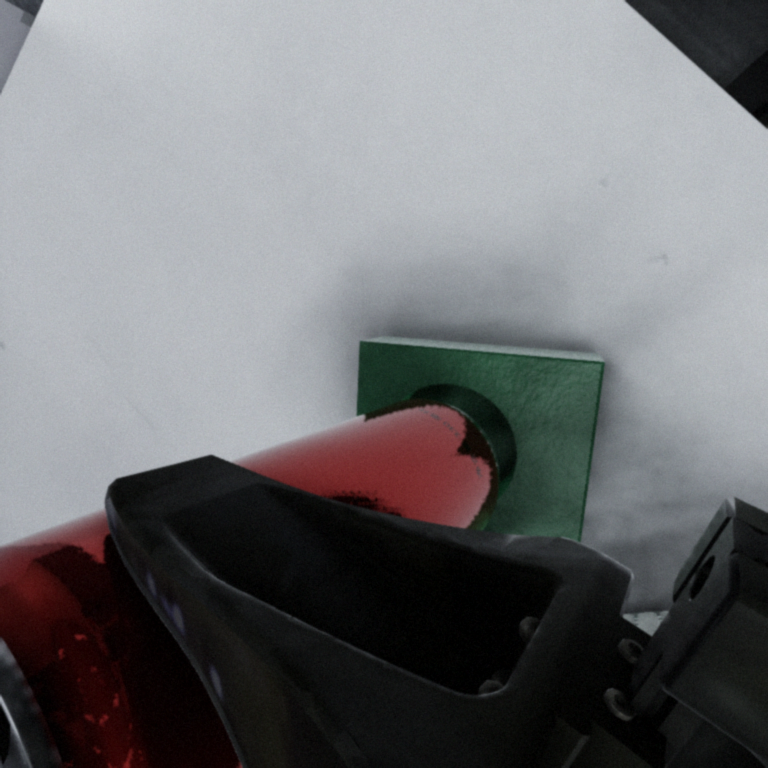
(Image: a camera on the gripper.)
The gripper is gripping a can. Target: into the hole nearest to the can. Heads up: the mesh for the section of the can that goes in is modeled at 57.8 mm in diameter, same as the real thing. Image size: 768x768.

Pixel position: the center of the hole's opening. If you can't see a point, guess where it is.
[446, 450]
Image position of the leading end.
[435, 465]
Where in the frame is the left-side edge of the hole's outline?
[382, 444]
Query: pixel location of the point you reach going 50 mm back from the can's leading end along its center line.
[364, 513]
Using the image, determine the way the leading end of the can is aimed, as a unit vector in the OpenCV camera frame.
[0.53, -0.15, 0.84]
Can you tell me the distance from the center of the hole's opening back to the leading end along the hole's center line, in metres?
0.0206 m
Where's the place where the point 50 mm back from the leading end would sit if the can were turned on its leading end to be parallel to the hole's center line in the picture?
[396, 518]
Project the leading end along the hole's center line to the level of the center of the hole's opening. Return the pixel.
[446, 451]
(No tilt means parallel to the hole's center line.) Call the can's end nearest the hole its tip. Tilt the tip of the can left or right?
Left
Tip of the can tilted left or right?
Right
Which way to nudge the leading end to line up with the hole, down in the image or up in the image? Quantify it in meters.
up, 0.0001 m
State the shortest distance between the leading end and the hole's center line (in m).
0.0001 m
